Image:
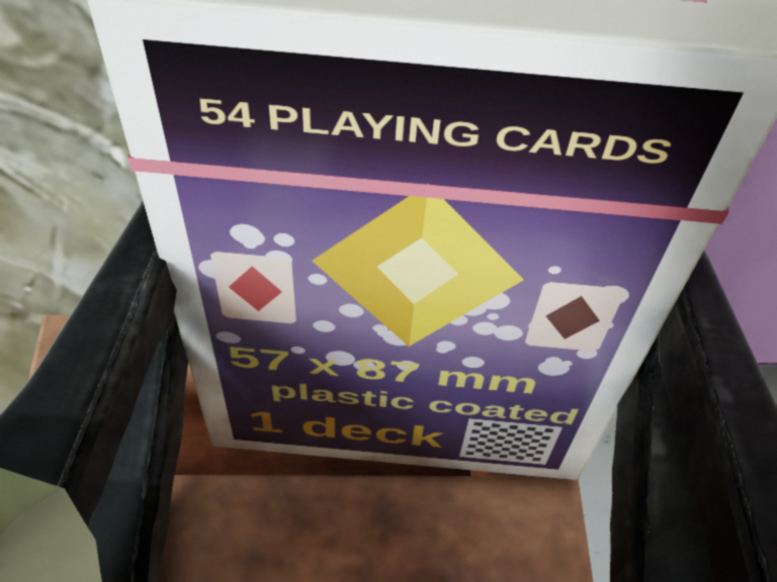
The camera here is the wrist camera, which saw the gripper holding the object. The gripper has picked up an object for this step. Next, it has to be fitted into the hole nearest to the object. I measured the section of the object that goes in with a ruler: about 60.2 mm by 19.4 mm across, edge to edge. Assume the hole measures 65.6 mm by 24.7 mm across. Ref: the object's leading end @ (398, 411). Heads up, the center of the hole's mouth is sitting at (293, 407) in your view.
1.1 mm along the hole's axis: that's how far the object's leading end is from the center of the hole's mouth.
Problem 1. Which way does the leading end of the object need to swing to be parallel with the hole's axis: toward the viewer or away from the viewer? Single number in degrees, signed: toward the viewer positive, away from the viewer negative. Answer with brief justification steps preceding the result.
If it were straight, the object would be seen about 28° from end-on
It's seen about 27° from end-on
Its rear end leans 28 - 27 = 1° toward the viewer, so its leading end points away from the viewer
Answer: 1
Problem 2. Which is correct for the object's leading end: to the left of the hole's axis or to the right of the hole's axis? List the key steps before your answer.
Leading end at (398, 411), hole at (293, 407)
Gap along the axis ≈ 1.1 mm
Pushed straight in, it lands at (398, 414)
Its miss has a component of 104.7 px to the right
Scale that way ≈ 5.91 px/mm
Offset = 104.7 / 5.91 = 17.7 mm
Answer: right
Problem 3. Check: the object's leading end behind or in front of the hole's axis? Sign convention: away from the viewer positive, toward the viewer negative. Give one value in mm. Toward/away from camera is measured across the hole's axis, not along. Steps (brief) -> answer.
Leading end at (398, 411), hole at (293, 407)
Gap along the axis ≈ 1.1 mm
Pushed straight in, it lands at (398, 414)
Its miss has a component of 4.7 px toward the viewer
Scale that way ≈ 5.26 px/mm
Offset = 4.7 / 5.26 = 0.9 mm
Answer: -0.9
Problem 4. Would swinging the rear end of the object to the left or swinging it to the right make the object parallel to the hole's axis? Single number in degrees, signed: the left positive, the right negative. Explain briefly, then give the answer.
Leading end at (398, 411)
50 mm back along its center line: (419, 230)
If it were straight, that would be at (422, 222)
The difference has a component of 3.0 px to the left
At about 8.03 px/mm, that's 3.0 / 8.03 = 0.4 mm
Its rear end leans asin(0.4 / 50) = 0° that way
Answer: 0
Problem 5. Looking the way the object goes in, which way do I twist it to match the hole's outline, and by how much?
Counterclockwise, 6°
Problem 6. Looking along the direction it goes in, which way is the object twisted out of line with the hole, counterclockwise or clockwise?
It's twisted 6° clockwise out of line.
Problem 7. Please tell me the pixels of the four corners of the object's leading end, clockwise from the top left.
(231, 345), (575, 376), (578, 481), (210, 447)
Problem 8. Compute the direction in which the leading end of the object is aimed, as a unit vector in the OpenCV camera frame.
[-0.04, 0.55, 0.83]
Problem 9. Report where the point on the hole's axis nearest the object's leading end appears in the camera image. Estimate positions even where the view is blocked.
(293, 404)
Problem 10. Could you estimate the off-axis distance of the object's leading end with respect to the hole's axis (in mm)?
17.7
